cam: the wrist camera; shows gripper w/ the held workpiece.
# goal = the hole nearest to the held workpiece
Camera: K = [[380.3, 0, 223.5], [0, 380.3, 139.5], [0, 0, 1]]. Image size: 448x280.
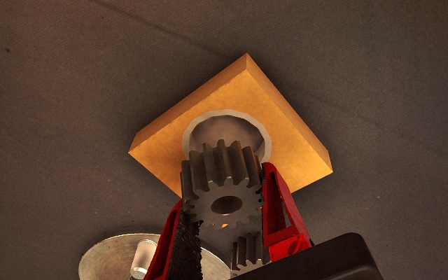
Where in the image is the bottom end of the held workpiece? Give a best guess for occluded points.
[219, 167]
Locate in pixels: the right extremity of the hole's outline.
[265, 152]
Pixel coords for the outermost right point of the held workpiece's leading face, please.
[258, 165]
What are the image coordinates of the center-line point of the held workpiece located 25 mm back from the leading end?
[226, 205]
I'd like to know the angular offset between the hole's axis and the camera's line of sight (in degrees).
38 deg
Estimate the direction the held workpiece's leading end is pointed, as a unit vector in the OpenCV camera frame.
[-0.15, -0.69, 0.71]
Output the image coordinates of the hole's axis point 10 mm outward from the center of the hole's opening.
[225, 158]
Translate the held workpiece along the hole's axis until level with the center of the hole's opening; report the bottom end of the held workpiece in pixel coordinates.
[221, 148]
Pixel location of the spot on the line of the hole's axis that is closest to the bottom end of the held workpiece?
[224, 166]
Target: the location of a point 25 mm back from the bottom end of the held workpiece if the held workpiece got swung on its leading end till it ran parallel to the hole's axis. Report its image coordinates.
[215, 201]
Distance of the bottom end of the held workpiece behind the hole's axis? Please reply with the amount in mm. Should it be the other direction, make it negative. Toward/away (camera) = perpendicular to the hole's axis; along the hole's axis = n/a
+0.8
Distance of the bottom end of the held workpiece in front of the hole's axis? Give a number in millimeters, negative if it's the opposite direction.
-0.8
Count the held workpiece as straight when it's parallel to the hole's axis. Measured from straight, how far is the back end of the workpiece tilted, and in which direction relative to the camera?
7°, away from the camera
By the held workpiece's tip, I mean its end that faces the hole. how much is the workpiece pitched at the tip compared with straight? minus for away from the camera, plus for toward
+7°
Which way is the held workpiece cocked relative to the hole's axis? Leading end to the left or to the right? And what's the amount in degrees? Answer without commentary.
left, 13 deg
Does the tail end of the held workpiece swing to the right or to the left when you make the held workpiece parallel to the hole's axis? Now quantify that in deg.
left, 13 deg
